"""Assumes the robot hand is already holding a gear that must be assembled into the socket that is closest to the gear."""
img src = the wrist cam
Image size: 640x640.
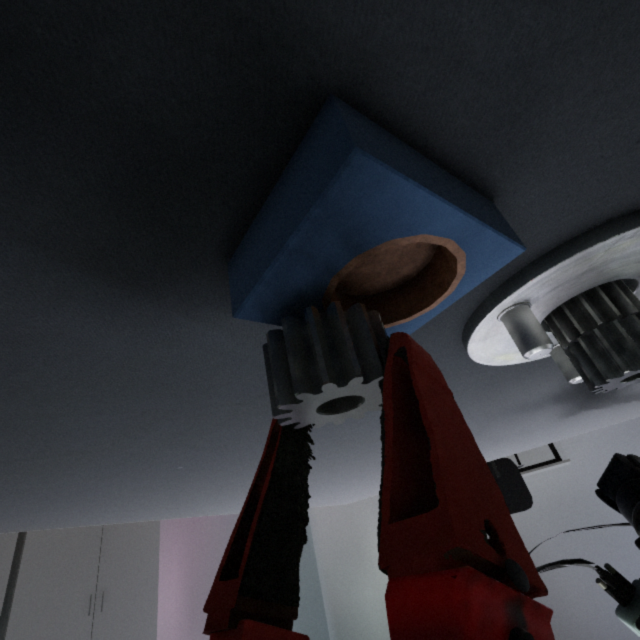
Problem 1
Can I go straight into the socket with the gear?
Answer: No. Move the gear 27.6 mm right and 7.0 mm to the near side. Then push it straight in.
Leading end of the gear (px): [323, 337]
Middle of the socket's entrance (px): [393, 290]
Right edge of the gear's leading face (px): [381, 318]
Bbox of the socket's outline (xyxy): [330, 242, 457, 326]
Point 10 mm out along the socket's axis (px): [403, 314]
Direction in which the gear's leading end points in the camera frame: [-0.21, -0.82, 0.53]
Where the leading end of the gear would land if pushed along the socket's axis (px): [320, 325]
